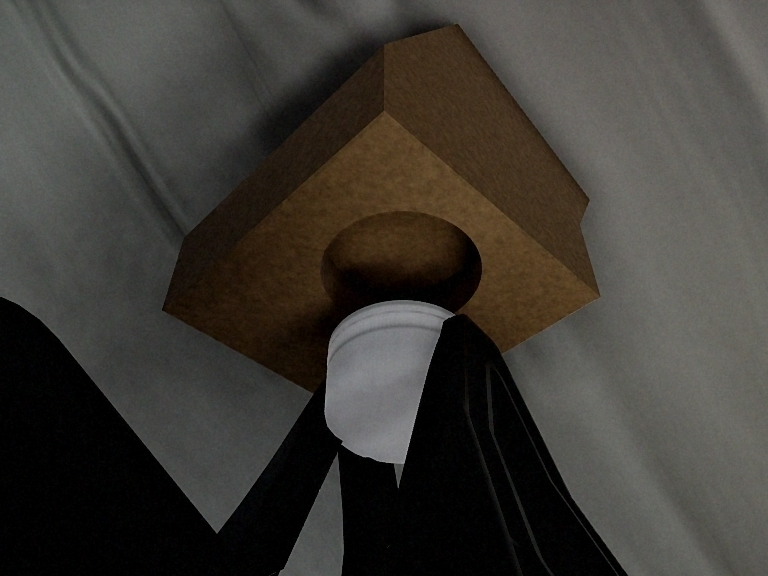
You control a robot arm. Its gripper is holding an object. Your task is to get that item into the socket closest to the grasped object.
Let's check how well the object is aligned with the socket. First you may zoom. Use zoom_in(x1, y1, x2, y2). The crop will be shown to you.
zoom_in(300, 160, 610, 470)
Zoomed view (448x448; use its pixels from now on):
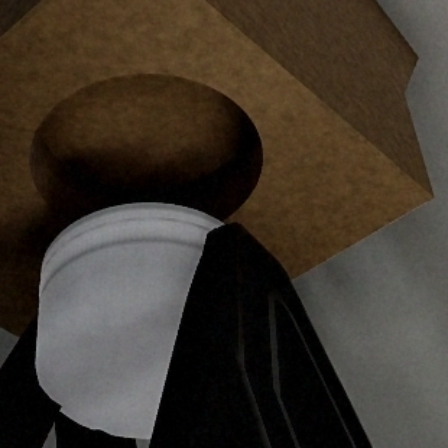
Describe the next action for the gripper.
Move the object 0.012 m toward the viewer. Then guide it straight in.
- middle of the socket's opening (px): (145, 164)
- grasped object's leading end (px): (146, 274)
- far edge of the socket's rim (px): (147, 242)
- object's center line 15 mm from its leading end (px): (148, 354)
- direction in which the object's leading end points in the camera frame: [0.00, -0.71, 0.70]
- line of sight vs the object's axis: 50 degrees
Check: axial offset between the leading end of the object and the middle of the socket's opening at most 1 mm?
no
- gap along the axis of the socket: 0.012 m
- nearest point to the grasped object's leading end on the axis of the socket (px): (146, 222)
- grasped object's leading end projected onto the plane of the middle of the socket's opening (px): (145, 216)
